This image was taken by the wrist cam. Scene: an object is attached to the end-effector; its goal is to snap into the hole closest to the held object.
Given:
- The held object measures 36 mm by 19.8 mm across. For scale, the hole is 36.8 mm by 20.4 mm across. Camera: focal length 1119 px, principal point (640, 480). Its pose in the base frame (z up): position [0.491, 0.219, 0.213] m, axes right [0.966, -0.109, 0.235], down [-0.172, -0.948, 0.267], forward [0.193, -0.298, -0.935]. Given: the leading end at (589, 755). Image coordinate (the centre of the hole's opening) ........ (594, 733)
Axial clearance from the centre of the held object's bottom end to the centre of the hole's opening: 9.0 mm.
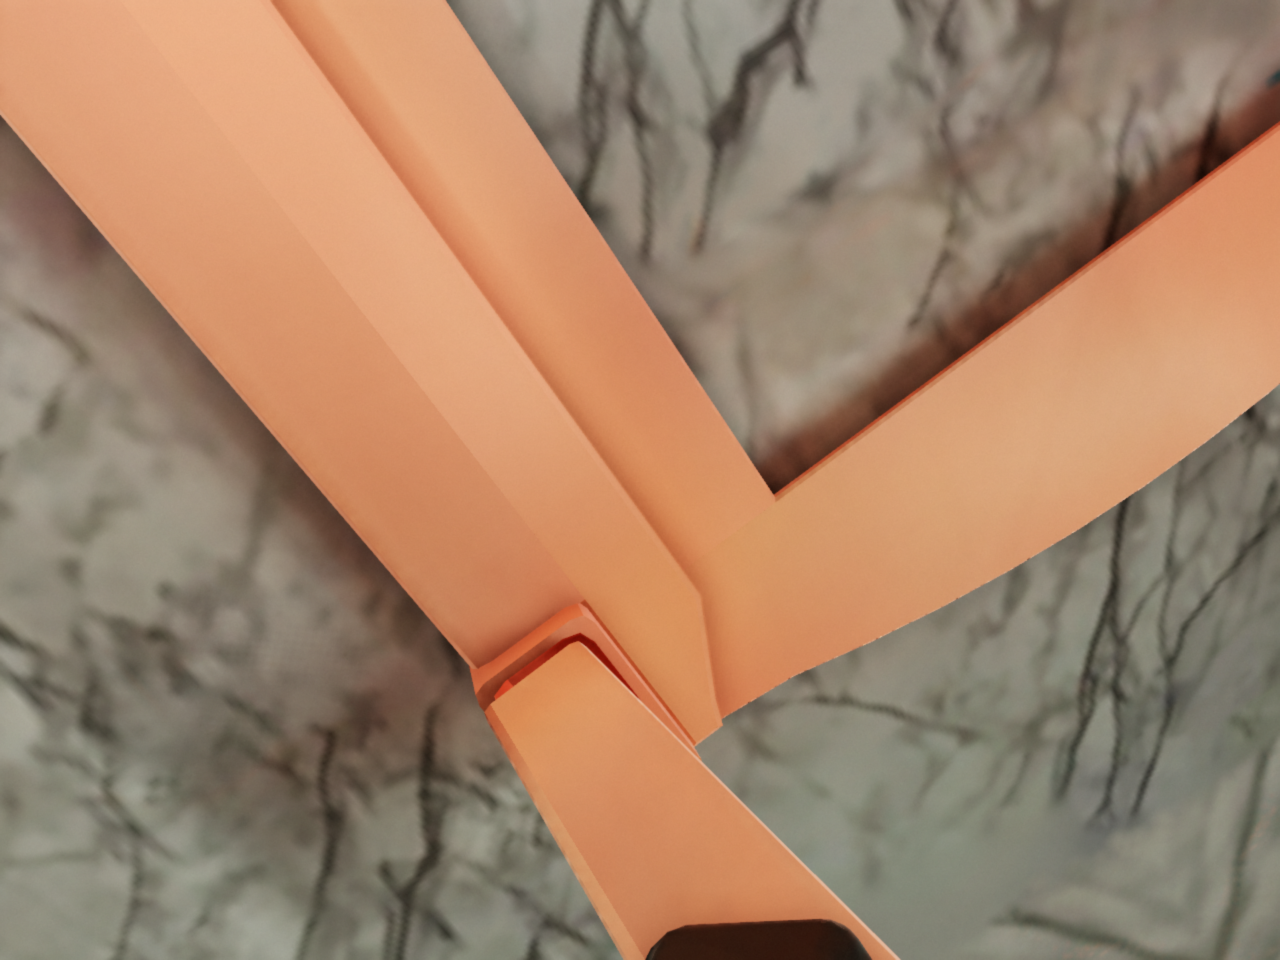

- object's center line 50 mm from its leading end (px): (701, 901)
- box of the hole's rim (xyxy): [484, 623, 696, 836]
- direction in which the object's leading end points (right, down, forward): [-0.32, -0.14, 0.94]
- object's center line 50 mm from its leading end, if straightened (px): (666, 953)
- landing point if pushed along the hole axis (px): (579, 729)
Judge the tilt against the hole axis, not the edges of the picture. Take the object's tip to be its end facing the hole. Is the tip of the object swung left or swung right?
It's swung left.
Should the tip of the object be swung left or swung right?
It should be swung right.
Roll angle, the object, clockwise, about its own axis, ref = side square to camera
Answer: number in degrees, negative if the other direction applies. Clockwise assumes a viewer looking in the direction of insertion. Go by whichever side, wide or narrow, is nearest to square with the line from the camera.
1
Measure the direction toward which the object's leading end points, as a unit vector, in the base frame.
[-0.11, -0.12, -0.99]
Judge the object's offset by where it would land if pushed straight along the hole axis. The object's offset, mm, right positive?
-2.1 mm
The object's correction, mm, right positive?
2.1 mm
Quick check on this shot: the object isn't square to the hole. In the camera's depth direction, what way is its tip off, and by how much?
Away from the camera, 5°
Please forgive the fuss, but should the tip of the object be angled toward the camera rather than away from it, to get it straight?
Yes
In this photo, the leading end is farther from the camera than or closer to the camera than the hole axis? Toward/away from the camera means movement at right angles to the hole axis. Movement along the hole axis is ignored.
closer
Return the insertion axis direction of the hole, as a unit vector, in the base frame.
[0.00, 0.00, -1.00]
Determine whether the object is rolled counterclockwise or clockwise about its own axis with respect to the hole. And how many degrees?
clockwise, 3°
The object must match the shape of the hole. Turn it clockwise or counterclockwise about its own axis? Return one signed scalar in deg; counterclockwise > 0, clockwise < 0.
3
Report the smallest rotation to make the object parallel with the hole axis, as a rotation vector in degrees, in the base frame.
[7, -6, 0]
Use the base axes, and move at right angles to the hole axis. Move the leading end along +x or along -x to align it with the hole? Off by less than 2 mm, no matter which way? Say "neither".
+x
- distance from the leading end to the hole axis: 2.8 mm
